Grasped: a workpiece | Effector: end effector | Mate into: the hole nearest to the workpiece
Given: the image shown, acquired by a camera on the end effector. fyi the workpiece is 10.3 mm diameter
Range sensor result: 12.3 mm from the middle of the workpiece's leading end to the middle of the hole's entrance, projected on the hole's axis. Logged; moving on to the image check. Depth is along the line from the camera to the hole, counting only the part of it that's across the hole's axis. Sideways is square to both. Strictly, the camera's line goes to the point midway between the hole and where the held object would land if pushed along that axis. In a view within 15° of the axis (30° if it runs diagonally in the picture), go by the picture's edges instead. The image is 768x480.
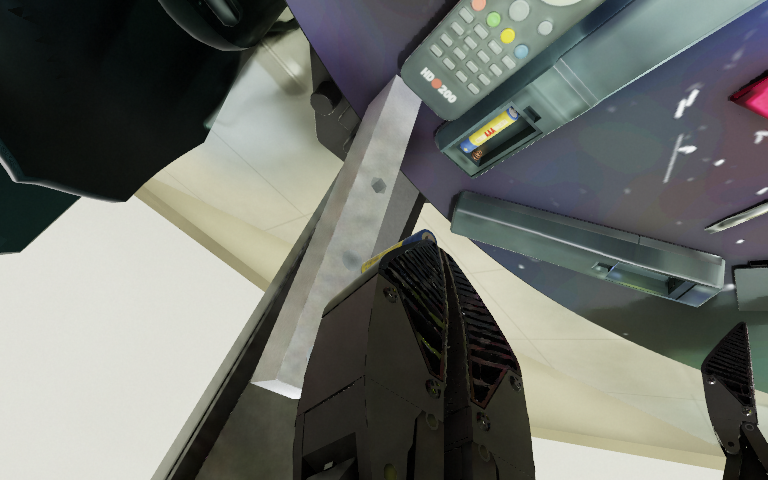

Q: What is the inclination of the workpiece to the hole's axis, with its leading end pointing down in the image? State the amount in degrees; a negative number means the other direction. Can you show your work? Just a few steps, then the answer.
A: Leading end at [368, 271]
30 mm back along its center line: [408, 251]
If it were straight, that would be at [405, 254]
The difference has a component of 1.5 px up in the image
At about 2.33 px/mm, that's 1.5 / 2.33 = 0.6 mm
Its rear end leans asin(0.6 / 30) = 1° that way, so its leading end points down in the image
=> 1
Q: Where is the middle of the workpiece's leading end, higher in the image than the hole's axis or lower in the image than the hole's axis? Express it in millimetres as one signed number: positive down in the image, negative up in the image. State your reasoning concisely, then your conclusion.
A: Leading end at [368, 271], hole at [352, 260]
Gap along the axis ≈ 12.3 mm
Pushed straight in, it lands at [356, 277]
Its miss has a component of 17.5 px down in the image
Scale that way ≈ 1.95 px/mm
Offset = 17.5 / 1.95 = 9.0 mm
=> 9.0
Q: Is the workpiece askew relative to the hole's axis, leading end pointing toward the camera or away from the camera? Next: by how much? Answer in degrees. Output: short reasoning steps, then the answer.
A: If it were straight, the workpiece would be seen about 35° from end-on
It's seen about 40° from end-on
Its rear end leans 40 - 35 = 5° away from the camera, so its leading end points toward the camera
=> Toward, 5°
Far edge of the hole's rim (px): [360, 256]
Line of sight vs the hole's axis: 34°
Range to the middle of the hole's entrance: 20.5 cm
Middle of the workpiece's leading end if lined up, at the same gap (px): [364, 253]
